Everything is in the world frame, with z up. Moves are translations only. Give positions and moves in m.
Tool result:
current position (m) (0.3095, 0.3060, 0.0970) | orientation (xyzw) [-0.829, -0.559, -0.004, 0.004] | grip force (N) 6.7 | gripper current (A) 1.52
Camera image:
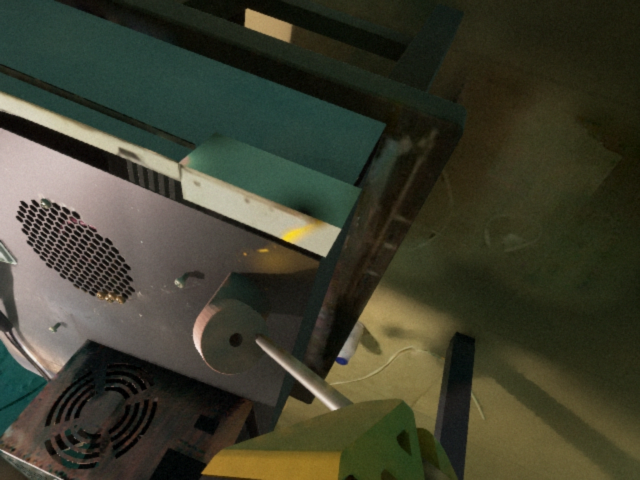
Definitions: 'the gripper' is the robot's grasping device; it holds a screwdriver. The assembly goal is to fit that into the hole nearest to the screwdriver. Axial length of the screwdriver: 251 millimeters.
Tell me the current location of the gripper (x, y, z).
(0.3095, 0.3060, 0.0970)

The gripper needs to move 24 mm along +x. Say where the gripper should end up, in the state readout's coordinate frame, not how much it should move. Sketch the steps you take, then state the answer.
Now at (0.3095, 0.3060, 0.0970)
Move by (0.0240, 0.0000, 0.0000)
x: 0.3095 + 0.0240 = 0.3335
y: 0.3060 + 0.0000 = 0.3060
z: 0.0970 + 0.0000 = 0.0970
Answer: (0.3335, 0.3060, 0.0970)
